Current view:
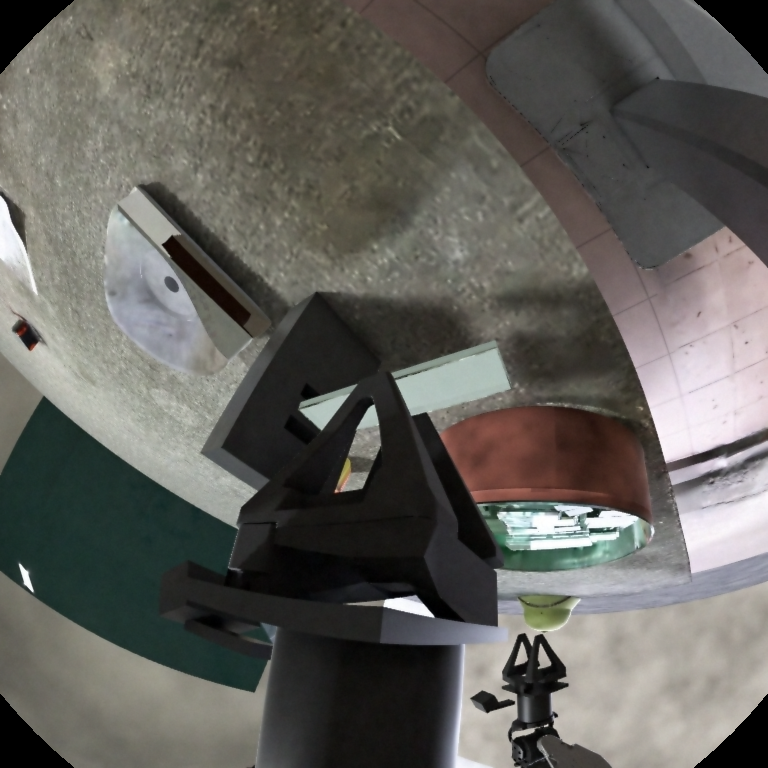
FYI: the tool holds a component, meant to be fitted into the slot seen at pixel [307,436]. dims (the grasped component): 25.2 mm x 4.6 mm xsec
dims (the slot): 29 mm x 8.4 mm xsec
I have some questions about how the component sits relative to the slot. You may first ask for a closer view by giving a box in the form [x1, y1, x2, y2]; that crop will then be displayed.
[200, 260, 430, 490]
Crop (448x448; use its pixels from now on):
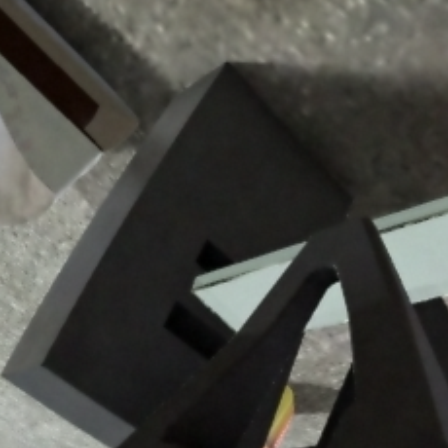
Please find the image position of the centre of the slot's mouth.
x=209, y=344
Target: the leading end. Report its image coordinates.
x=223, y=312
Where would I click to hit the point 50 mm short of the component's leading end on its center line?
x=394, y=264
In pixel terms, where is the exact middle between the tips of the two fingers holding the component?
x=378, y=262
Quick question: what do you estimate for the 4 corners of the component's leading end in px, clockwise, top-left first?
x=195, y=276, x=252, y=331, x=249, y=345, x=190, y=291
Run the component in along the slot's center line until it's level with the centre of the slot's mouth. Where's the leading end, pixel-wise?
x=210, y=315
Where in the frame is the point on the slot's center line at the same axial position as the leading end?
x=222, y=341
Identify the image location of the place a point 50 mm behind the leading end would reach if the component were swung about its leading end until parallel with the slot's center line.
x=370, y=272
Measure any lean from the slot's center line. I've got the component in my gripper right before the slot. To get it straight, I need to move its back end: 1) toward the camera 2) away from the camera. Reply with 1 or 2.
1
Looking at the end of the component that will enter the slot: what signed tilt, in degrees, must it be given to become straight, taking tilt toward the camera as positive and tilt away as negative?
-13°
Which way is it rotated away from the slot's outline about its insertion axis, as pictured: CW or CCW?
CCW
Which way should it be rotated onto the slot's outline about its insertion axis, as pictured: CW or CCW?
CW
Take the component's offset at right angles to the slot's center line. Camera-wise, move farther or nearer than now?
Nearer
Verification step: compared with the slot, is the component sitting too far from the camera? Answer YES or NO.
YES
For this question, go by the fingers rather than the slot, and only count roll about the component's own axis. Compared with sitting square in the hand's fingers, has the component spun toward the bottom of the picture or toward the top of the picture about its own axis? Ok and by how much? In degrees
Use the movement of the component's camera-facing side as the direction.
Down, 1°
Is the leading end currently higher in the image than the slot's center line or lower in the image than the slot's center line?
Higher
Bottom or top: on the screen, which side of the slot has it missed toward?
top
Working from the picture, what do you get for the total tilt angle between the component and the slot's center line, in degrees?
13°
